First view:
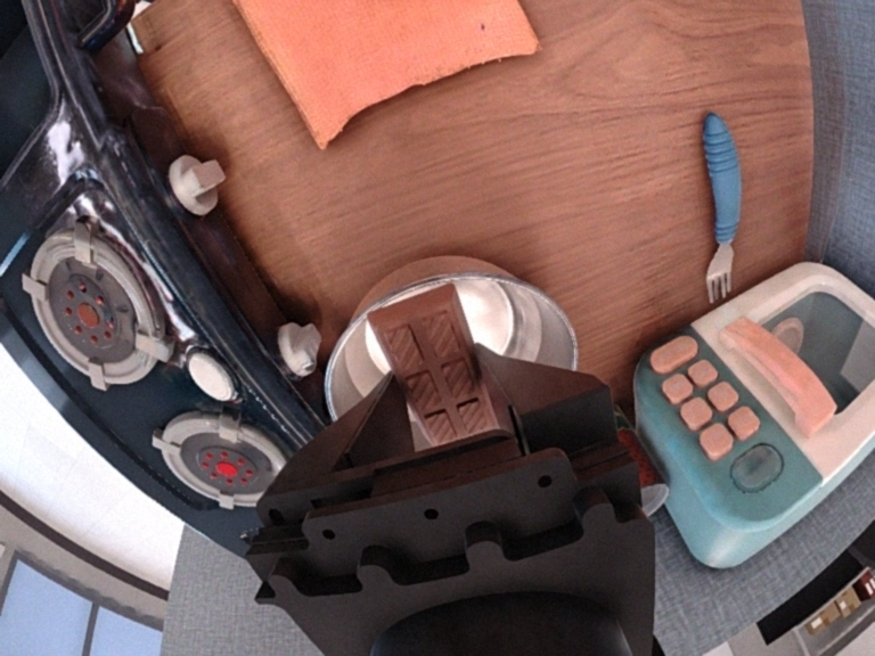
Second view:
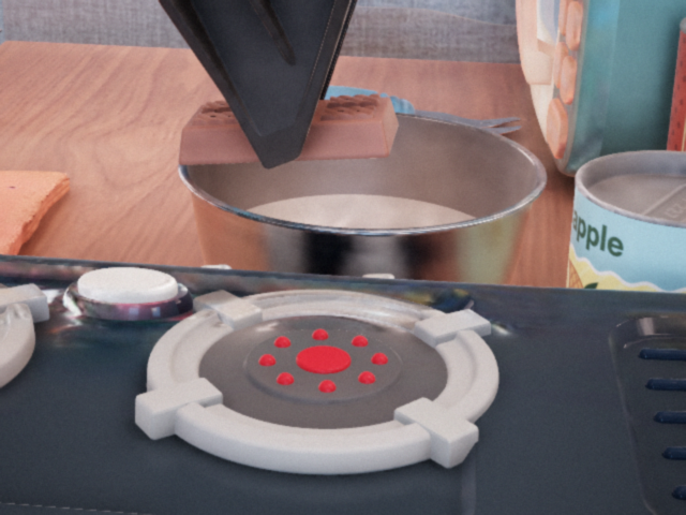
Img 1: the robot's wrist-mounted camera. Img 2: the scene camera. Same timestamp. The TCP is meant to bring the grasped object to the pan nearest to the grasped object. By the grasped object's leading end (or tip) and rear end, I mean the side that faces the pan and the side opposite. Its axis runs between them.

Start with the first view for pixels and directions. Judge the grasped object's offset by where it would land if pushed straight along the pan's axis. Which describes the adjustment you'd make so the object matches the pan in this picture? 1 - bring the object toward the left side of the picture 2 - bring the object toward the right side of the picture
2
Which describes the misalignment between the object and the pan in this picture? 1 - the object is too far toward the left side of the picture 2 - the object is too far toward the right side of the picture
1
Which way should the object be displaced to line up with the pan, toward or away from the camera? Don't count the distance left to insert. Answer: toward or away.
away
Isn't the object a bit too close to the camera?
Yes
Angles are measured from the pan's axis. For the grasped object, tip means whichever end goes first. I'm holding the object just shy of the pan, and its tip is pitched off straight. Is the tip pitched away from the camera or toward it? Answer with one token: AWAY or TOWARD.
AWAY
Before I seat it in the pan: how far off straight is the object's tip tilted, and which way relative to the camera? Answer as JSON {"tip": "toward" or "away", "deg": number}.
{"tip": "away", "deg": 6}
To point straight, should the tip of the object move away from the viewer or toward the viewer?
toward
